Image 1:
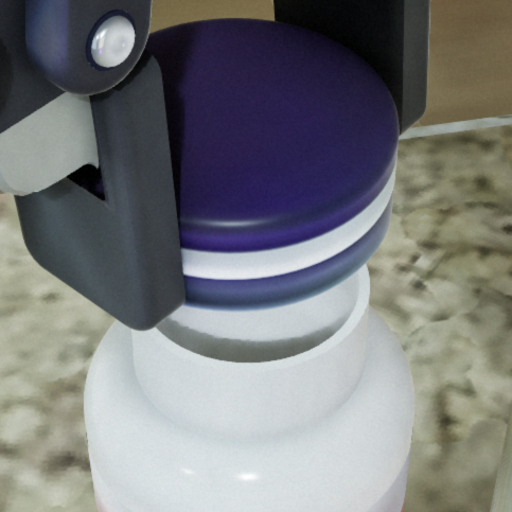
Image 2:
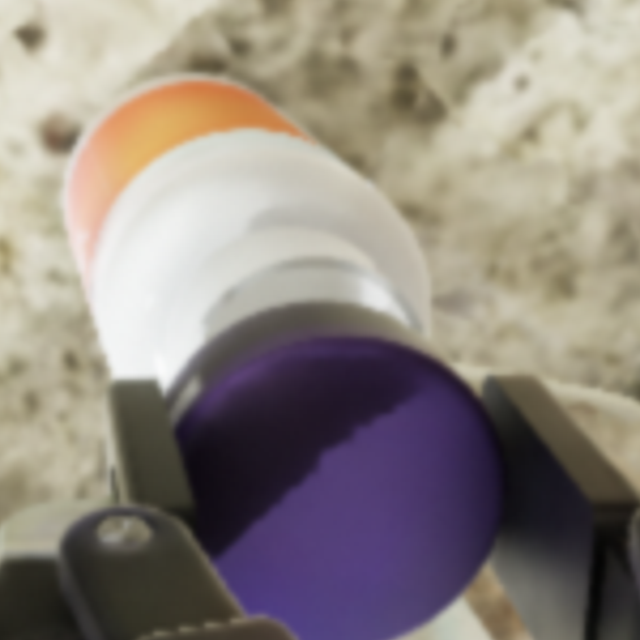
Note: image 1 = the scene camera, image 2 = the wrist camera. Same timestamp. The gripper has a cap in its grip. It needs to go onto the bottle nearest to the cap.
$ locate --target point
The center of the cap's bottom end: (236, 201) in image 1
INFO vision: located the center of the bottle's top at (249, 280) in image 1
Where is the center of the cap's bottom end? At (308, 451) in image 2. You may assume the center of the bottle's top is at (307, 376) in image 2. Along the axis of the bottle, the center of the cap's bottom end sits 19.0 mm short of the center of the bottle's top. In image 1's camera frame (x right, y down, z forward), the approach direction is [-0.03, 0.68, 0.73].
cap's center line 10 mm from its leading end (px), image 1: (234, 140)
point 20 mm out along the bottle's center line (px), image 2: (347, 436)
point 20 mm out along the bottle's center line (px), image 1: (247, 170)
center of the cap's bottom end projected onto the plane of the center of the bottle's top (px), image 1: (238, 305)
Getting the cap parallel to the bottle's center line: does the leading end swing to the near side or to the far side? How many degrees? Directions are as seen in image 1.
near side, 1.1 degrees
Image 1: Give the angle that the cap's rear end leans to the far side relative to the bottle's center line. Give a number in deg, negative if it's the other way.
-1.1
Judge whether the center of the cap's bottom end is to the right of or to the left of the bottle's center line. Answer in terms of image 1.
left
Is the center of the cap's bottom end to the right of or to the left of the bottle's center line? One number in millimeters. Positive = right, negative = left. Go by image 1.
-2
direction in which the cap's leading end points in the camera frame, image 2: [-0.06, -0.28, 0.96]
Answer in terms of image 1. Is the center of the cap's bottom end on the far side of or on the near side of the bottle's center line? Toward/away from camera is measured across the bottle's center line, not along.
near side
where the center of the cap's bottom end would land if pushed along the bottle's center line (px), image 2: (274, 392)
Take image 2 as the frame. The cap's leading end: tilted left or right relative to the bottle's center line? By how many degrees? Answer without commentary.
right, 1.0 degrees
